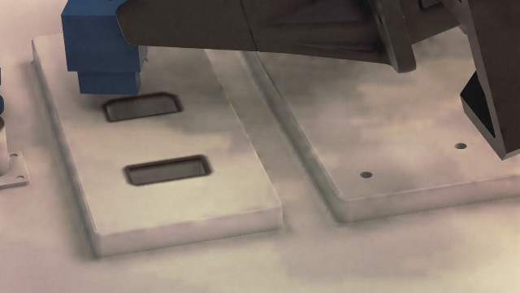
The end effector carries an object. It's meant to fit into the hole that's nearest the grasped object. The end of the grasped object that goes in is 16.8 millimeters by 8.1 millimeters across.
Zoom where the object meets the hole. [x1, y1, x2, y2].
[10, 0, 240, 230]
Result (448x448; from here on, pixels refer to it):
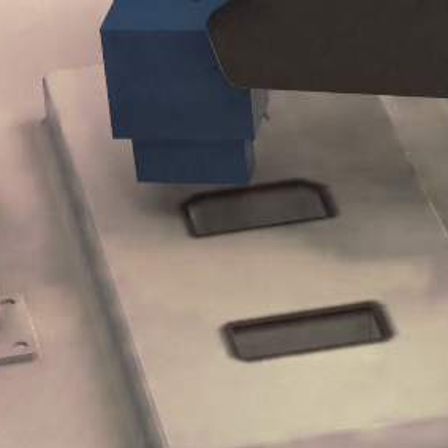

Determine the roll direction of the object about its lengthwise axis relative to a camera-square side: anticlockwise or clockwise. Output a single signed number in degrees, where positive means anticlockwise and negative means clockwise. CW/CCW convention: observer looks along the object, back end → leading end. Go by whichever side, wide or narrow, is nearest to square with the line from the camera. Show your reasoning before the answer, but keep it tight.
Across its leading end, its midline runs from (142, 170) to (254, 171)
Square to the camera, that would run from (141, 176) to (254, 165)
So it's rolled about 14° clockwise
Answer: -14

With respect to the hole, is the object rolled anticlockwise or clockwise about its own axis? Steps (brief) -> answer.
Across its leading end, its midline runs from (142, 170) to (254, 171)
Matched to the hole, that would run from (142, 180) to (253, 161)
So it's rolled about 21° clockwise
Answer: clockwise

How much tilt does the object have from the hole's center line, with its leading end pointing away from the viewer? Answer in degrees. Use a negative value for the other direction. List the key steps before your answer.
Leading end at (198, 170)
20 mm back along its center line: (185, 48)
If it were straight, that would be at (189, 48)
The difference has a component of 0.2 px away from the viewer
At about 3.08 px/mm, that's 0.2 / 3.08 = 0.1 mm
Its back end leans asin(0.1 / 20) = 0° that way
Answer: 0

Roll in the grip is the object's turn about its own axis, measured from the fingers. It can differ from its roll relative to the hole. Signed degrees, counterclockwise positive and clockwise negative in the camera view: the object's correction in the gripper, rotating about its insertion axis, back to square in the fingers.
22°

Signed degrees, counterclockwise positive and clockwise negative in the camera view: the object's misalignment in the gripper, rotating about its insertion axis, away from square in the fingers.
-22°

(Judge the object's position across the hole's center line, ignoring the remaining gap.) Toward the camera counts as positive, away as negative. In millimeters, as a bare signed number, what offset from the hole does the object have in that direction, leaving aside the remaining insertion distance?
1.2

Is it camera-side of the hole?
Yes.

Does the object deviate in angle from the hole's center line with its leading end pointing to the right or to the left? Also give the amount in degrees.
right, 2 deg

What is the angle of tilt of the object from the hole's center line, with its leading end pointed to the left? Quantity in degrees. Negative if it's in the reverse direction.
-2
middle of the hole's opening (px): (256, 206)
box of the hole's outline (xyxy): [188, 181, 327, 233]
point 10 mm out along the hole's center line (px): (252, 146)
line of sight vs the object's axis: 62 deg
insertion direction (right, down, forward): [0.02, 0.86, 0.51]
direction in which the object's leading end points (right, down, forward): [0.05, 0.86, 0.51]

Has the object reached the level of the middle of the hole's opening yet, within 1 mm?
no
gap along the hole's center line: 7.2 mm
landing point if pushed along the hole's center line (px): (201, 213)
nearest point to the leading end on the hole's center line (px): (253, 163)
